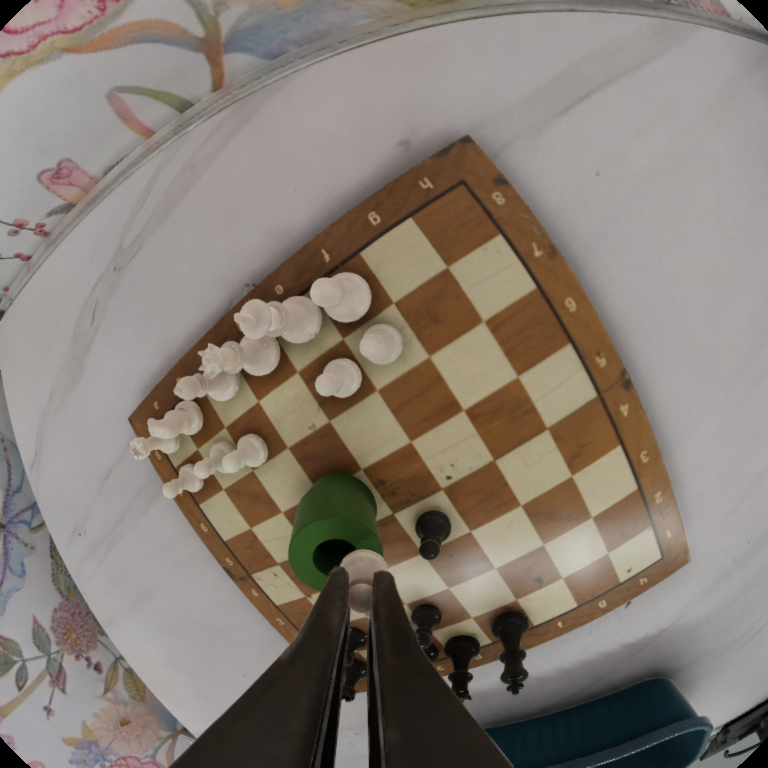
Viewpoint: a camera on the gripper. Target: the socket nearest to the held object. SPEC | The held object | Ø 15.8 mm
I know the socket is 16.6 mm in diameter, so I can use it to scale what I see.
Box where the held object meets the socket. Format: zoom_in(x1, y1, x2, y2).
zoom_in(290, 480, 460, 650)
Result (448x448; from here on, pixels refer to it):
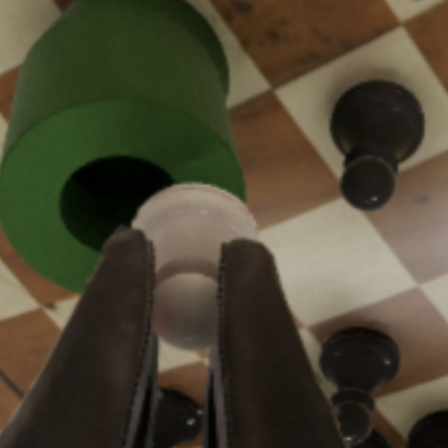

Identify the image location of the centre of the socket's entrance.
(121,207)

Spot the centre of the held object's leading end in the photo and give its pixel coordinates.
(194,240)

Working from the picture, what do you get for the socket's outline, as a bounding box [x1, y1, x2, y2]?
[59, 156, 182, 254]

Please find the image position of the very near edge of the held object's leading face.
(191,181)

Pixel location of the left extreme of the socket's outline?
(59,209)

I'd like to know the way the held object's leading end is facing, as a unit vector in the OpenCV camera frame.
[-0.03, 0.11, 0.99]

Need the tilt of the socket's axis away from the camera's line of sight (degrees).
34

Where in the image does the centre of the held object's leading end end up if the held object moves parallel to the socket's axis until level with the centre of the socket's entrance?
(186,189)

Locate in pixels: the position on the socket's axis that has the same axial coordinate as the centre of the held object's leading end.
(122,259)

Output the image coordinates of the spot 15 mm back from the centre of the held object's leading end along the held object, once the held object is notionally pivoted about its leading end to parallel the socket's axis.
(206,316)

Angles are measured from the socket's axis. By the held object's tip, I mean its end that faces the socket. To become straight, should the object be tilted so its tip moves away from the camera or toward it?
It should be tilted so its tip moves toward the camera.

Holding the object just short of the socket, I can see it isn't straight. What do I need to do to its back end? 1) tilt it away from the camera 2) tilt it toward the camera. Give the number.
1

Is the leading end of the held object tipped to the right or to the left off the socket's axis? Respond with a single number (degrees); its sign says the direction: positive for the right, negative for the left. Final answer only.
5

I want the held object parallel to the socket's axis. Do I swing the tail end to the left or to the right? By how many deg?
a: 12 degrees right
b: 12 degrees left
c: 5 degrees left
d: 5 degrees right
d

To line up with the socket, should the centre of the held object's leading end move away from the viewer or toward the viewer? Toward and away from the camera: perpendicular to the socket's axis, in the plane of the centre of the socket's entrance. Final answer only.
away

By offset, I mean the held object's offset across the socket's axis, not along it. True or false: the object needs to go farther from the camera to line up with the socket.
True
